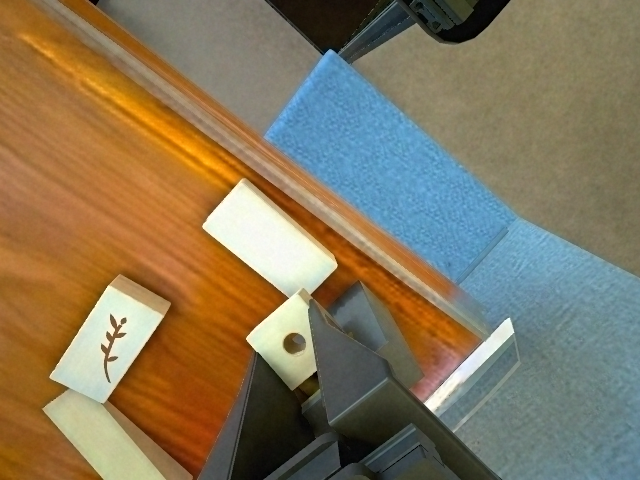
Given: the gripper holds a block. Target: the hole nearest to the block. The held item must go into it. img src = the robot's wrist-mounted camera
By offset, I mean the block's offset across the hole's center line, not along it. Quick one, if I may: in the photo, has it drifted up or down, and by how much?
Up, 2.6 mm
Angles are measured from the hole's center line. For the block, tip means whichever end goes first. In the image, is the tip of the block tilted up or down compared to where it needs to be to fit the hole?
down
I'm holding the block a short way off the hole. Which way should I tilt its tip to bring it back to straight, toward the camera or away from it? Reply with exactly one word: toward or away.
away
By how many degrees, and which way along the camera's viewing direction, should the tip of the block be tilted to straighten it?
16° away from the camera
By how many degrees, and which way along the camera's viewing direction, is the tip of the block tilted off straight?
16° toward the camera
